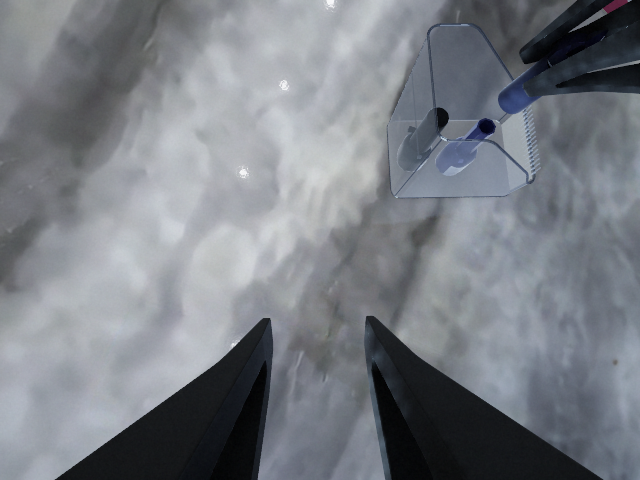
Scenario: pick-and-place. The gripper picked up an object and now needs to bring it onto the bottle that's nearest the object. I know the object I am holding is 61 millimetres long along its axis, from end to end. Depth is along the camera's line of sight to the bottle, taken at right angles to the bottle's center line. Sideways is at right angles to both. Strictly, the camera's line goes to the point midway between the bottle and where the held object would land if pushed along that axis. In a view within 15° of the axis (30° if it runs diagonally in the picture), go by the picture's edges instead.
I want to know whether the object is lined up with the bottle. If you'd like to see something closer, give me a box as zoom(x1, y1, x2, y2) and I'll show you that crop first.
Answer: zoom(430, 60, 530, 160)
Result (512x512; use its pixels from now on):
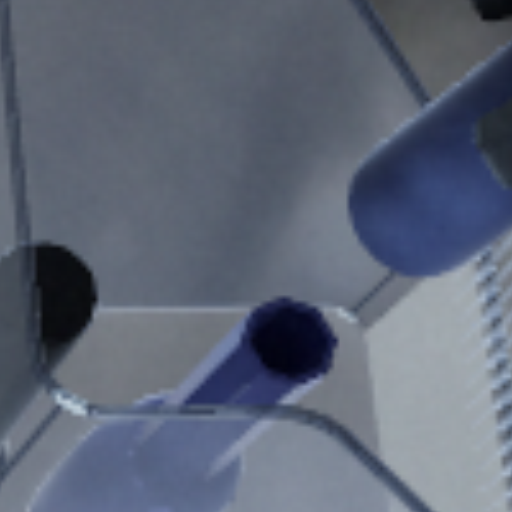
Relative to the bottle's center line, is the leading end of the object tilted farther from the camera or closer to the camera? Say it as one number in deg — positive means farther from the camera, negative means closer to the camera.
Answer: -1
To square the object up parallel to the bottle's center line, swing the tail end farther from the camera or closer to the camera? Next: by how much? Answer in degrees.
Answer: closer, 1°
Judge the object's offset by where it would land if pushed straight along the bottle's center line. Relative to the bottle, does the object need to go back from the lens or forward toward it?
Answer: Back from the lens, 1 mm.
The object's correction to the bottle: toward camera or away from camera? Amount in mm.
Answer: Away from camera, 1 mm.
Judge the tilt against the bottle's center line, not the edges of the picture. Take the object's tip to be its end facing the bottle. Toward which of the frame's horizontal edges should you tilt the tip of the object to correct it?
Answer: Toward the bottom edge
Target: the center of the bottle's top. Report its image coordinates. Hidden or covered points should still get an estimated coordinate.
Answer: [289, 341]
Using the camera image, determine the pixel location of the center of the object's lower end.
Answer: [414, 210]
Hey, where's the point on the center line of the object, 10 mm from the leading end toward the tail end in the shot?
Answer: [468, 168]
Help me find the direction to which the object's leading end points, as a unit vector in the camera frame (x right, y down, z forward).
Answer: [-0.11, 0.10, 0.99]
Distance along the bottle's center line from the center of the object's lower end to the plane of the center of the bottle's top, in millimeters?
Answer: 35 mm
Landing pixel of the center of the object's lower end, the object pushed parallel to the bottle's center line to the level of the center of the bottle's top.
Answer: [279, 342]
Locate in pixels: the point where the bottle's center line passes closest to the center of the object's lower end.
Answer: [427, 208]
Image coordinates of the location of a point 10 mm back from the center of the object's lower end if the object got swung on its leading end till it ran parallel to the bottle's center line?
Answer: [461, 164]
